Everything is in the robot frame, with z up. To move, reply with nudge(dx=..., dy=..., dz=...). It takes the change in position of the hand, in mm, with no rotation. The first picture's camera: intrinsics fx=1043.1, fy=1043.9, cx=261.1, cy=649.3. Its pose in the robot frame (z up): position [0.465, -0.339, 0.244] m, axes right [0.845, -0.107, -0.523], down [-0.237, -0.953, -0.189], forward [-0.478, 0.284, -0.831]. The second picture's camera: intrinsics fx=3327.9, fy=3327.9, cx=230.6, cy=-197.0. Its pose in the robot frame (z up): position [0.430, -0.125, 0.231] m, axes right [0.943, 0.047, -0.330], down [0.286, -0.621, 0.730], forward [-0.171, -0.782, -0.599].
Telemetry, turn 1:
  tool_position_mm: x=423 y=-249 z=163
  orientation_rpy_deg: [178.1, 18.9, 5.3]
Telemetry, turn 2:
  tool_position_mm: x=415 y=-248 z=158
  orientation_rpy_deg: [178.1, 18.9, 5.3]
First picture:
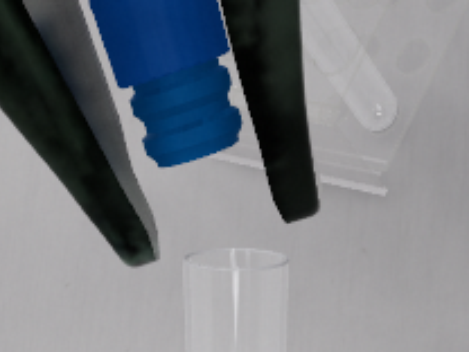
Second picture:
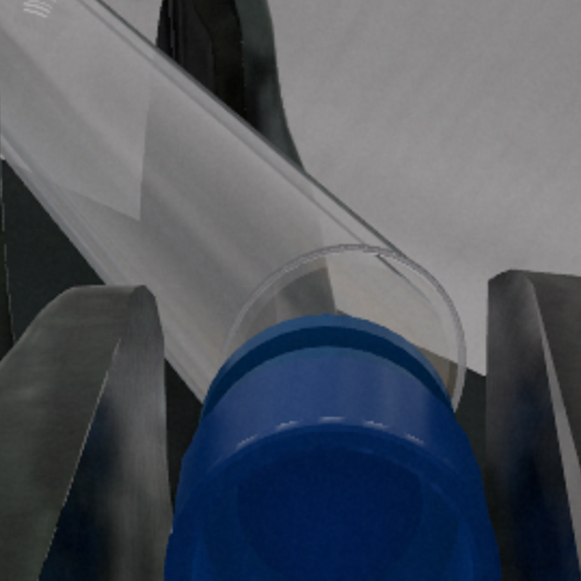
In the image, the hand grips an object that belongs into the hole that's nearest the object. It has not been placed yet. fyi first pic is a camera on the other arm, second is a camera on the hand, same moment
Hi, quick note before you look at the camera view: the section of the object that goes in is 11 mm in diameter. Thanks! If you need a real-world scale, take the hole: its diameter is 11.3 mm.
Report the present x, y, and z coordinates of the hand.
x=415 y=-248 z=158
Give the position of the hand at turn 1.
x=423 y=-249 z=163
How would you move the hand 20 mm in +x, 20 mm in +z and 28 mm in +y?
nudge(dx=20, dy=28, dz=20)
